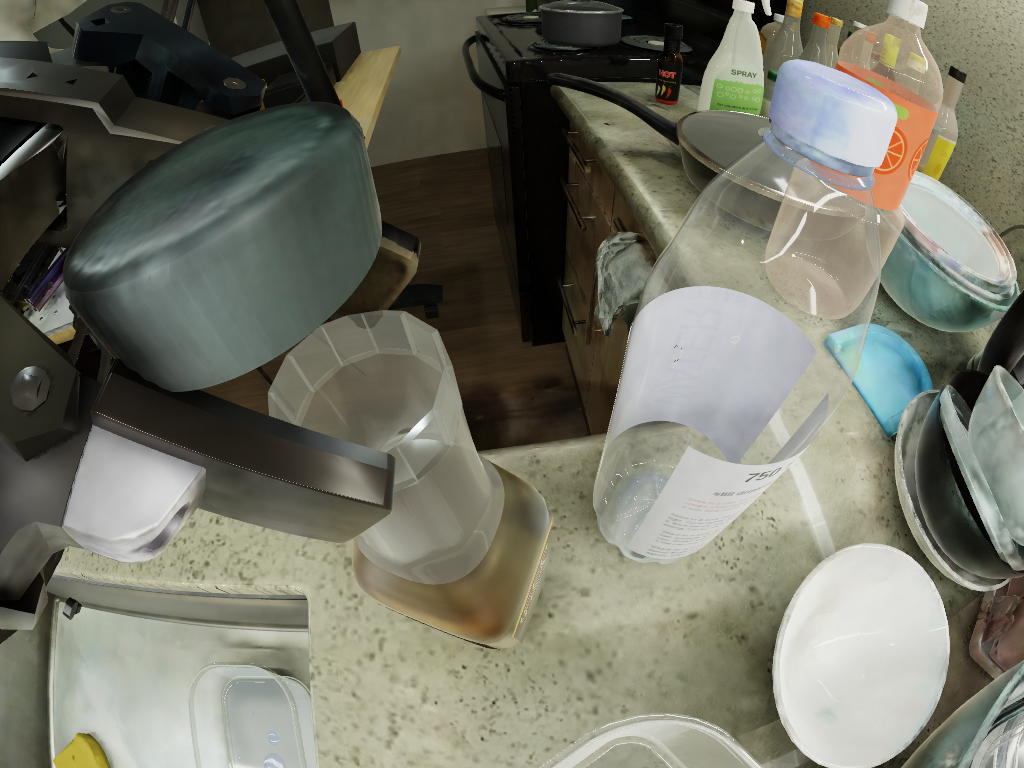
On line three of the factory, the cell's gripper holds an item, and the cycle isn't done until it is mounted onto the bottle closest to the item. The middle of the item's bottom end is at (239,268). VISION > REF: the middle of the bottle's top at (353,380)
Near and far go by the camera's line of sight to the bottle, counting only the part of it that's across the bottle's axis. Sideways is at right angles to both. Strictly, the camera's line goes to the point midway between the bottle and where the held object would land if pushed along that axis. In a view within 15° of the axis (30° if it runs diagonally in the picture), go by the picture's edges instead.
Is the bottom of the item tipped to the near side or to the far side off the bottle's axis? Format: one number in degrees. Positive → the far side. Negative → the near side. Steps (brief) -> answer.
If it were straight, the item would be seen about 62° from end-on
It's seen about 60° from end-on
Its tail end leans 62 - 60 = 2° to the near side, so its bottom points to the far side
Answer: 2

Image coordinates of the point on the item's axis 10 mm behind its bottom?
(209,208)

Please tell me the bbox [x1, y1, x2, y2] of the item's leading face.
[121, 185, 383, 393]

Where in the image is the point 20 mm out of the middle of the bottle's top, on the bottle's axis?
(311,298)

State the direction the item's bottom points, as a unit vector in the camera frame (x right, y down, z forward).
[0.02, 0.58, 0.82]

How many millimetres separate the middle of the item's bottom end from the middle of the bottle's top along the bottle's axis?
29.2 mm

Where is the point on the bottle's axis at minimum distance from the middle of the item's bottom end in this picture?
(288,248)

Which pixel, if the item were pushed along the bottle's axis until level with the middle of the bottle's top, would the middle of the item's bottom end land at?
(315,393)
